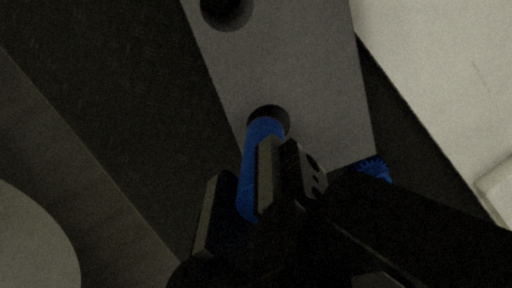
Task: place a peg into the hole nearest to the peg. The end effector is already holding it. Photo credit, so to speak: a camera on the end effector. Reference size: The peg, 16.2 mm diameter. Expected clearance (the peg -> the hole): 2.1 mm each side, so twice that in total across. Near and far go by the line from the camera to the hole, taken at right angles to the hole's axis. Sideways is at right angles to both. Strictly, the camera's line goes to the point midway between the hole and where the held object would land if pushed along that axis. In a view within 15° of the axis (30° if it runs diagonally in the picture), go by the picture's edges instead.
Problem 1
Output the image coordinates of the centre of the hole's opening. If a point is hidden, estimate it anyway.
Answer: [268, 125]
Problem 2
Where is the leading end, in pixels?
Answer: [265, 133]
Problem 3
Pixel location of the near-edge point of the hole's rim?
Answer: [259, 106]
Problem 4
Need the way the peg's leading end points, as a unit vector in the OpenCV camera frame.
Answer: [0.05, -0.48, 0.87]
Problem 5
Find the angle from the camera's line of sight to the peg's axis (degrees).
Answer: 27
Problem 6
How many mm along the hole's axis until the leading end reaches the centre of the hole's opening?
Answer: 10.3 mm
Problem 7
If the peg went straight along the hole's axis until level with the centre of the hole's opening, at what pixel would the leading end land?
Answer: [260, 122]
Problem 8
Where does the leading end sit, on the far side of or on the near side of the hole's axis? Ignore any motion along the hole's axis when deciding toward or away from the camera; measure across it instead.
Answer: near side
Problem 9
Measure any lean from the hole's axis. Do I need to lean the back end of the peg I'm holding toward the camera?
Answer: No.
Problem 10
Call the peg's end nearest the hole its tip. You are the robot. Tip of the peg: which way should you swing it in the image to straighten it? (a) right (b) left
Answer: b
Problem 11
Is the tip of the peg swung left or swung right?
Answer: It's swung right.
